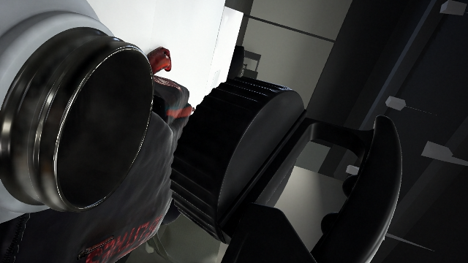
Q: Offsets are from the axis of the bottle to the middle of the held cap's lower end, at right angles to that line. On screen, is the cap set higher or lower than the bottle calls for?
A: higher
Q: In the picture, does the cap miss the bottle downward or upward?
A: It misses upward in the picture.
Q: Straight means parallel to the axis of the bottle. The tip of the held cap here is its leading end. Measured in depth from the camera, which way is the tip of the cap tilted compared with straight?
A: Away from the camera
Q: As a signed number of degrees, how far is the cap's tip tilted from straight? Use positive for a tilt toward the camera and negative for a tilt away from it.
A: -27°
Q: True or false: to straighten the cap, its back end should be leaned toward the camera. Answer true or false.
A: false
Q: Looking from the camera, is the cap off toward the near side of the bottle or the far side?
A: Far side
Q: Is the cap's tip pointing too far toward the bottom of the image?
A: No
